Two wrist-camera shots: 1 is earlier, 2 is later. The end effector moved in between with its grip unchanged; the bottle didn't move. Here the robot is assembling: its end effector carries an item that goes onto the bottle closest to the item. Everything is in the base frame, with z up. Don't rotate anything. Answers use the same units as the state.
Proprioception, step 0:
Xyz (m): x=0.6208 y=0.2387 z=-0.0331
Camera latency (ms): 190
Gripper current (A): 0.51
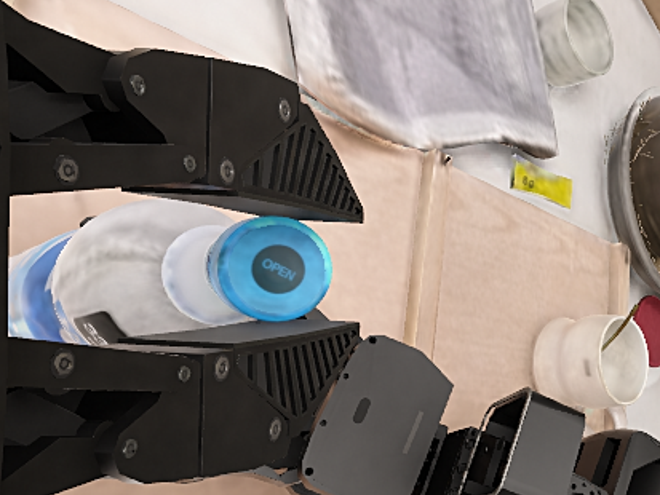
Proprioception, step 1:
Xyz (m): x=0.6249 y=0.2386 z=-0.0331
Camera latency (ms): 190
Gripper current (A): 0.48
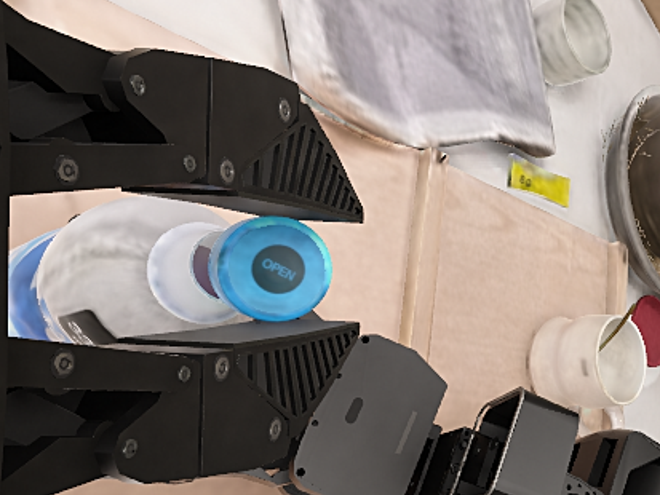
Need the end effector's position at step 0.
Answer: x=0.6208 y=0.2387 z=-0.0331
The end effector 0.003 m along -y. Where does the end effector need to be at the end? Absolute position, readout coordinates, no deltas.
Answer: x=0.6249 y=0.2356 z=-0.0331
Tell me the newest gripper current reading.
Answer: 0.48 A
